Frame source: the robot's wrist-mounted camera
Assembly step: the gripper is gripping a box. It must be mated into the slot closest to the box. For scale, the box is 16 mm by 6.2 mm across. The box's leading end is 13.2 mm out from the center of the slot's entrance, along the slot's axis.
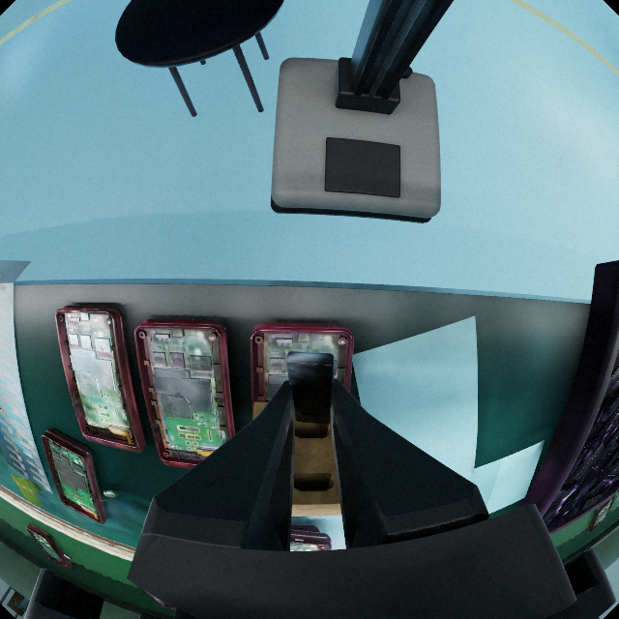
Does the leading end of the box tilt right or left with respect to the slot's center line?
Right
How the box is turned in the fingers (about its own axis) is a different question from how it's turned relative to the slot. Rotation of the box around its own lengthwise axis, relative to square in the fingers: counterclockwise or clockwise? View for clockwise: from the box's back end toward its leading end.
Clockwise
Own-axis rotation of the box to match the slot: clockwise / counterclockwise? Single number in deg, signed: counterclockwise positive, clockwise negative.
+7
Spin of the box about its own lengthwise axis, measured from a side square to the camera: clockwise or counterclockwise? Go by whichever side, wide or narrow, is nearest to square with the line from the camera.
Clockwise
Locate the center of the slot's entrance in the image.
(311, 430)
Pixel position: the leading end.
(313, 419)
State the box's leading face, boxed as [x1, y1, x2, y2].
[294, 412, 331, 425]
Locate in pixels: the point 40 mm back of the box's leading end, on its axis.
(310, 367)
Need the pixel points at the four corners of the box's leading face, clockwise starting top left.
(296, 412), (331, 414), (330, 425), (294, 422)
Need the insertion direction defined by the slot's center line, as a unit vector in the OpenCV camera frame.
[-0.04, 0.75, 0.66]
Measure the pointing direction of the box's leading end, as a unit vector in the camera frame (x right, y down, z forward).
[0.03, 0.74, 0.68]
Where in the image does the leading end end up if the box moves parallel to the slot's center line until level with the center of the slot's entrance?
(311, 431)
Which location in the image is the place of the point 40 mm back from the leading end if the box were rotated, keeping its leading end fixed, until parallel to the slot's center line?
(318, 365)
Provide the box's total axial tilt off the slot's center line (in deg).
4 degrees
